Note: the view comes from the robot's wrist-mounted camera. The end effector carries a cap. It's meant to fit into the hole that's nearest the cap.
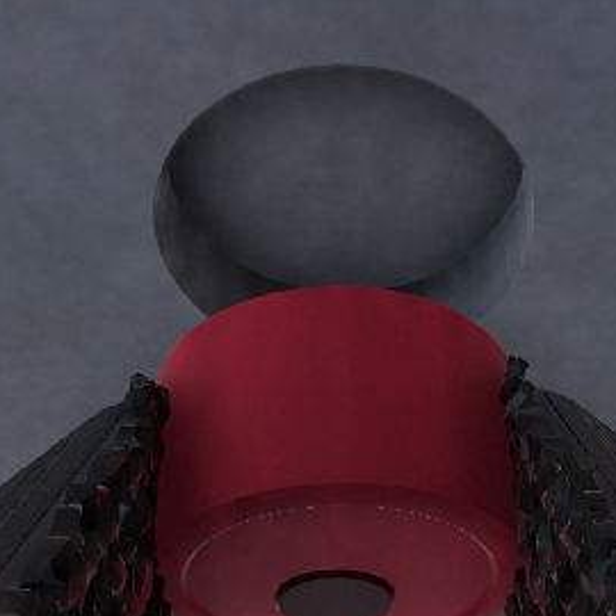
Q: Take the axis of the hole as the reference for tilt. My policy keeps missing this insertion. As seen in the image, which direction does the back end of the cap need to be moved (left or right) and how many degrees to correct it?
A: Left, 2 degrees
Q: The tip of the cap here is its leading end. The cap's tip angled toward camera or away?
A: toward
